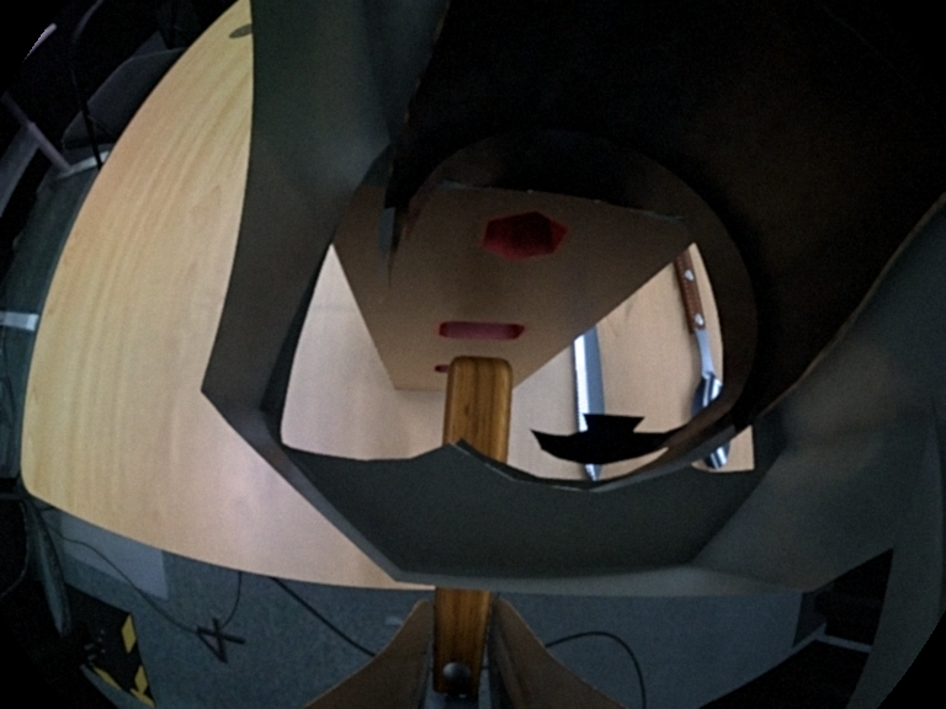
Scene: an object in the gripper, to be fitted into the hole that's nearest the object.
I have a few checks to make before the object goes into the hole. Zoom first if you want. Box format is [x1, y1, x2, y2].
[390, 290, 570, 470]
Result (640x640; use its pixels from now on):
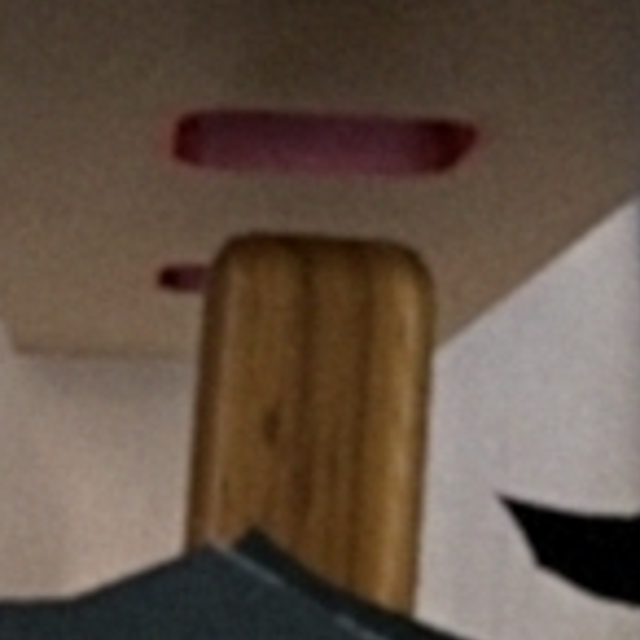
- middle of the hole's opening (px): (323, 145)
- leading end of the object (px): (323, 238)
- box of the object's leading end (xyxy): [224, 221, 423, 255]
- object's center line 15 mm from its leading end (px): (310, 427)
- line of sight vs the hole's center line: 71°
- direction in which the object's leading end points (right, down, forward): [0.07, -0.95, 0.30]
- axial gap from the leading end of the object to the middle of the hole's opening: 0.0061 m
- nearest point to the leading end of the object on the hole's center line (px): (323, 222)
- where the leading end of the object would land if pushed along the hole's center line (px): (323, 165)
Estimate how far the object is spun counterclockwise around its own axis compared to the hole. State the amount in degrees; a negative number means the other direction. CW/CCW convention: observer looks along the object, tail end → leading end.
+7
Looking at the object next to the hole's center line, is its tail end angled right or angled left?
left
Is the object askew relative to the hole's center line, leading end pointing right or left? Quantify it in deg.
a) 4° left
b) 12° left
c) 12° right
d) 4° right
d
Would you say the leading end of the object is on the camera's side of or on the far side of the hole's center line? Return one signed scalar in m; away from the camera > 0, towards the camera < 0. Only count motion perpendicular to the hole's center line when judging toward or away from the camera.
+0.0048
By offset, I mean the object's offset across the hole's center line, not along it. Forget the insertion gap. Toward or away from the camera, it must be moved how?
Toward the camera
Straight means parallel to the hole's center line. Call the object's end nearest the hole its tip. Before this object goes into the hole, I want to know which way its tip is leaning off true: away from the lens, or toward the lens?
Away from the lens
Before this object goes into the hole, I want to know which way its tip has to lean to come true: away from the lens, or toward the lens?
Toward the lens
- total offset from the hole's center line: 0.0048 m
